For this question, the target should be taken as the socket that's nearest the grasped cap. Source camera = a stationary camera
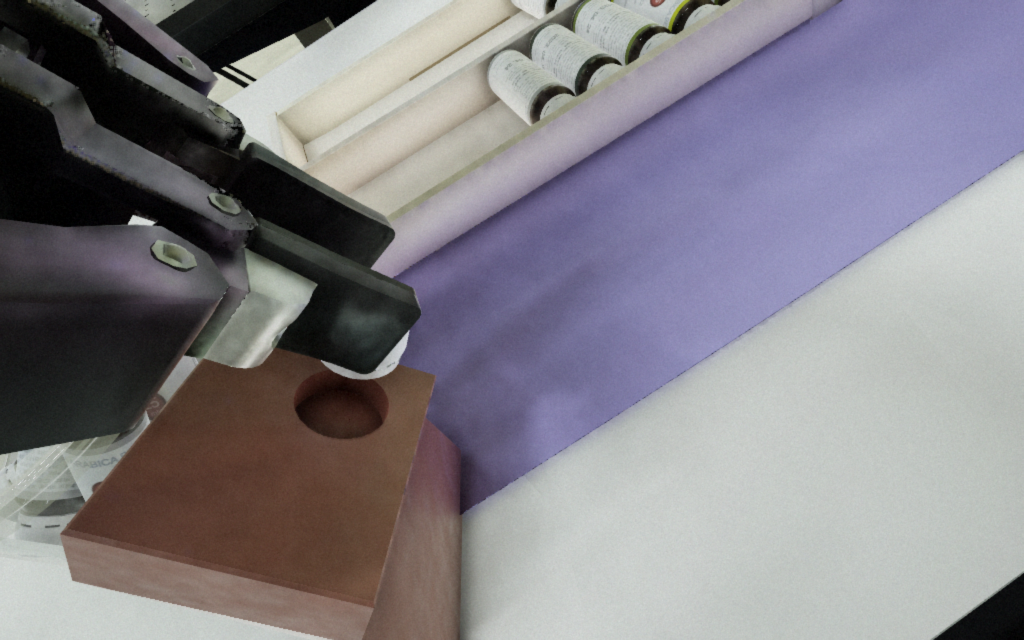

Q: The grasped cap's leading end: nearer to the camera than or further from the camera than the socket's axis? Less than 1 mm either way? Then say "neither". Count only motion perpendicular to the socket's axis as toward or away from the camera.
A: Further

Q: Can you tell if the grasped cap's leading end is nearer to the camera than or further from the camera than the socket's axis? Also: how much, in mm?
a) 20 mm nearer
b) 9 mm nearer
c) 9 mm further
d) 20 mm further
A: c

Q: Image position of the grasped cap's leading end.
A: (359, 350)

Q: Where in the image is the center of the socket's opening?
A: (342, 402)

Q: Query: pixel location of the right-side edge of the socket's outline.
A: (388, 409)

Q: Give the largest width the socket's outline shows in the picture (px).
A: 95 px

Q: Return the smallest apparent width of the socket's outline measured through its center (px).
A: 69 px

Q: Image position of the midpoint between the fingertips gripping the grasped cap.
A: (380, 295)

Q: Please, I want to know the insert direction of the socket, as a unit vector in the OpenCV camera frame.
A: [-0.32, 0.76, 0.57]

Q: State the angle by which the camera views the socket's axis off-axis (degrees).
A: 42.3 deg

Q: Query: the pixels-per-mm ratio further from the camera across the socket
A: 3.0

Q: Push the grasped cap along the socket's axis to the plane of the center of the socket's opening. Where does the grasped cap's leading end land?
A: (353, 377)
